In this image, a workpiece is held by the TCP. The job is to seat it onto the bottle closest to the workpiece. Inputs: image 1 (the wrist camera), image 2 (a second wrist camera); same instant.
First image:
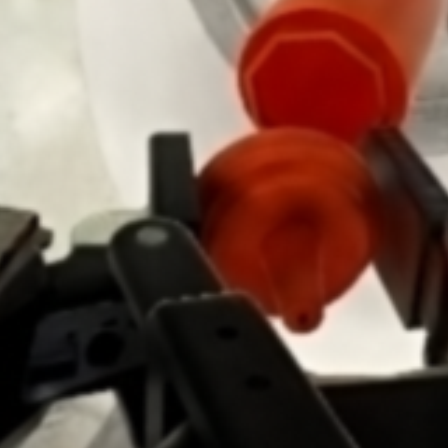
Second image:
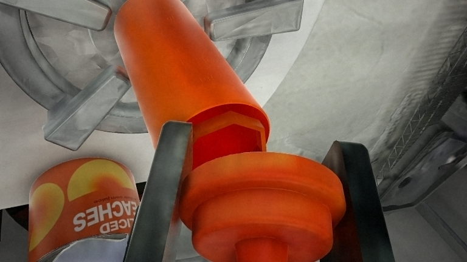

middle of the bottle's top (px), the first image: (315, 99)
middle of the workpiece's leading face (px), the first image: (281, 216)
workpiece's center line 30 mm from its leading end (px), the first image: (310, 311)
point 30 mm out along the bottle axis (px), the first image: (269, 183)
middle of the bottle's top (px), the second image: (223, 158)
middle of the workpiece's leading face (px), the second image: (260, 195)
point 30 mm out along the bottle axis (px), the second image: (269, 249)
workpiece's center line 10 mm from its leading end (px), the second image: (260, 240)
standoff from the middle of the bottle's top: 22 mm
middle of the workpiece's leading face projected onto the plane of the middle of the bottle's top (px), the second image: (223, 129)
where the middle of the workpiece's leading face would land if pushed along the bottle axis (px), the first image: (314, 152)
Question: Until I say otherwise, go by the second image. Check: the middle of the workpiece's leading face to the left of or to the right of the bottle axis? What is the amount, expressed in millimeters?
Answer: right, 4 mm
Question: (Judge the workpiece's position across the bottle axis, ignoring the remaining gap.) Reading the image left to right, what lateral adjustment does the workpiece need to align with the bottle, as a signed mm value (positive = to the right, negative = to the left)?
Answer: -4 mm
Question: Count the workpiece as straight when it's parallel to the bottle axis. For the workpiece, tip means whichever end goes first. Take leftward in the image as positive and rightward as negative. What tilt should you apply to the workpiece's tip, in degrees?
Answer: 26°
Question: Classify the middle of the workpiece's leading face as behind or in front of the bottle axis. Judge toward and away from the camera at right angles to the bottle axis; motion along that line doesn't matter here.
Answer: in front
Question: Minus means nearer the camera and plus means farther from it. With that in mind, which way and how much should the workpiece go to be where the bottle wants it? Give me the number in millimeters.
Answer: +11 mm
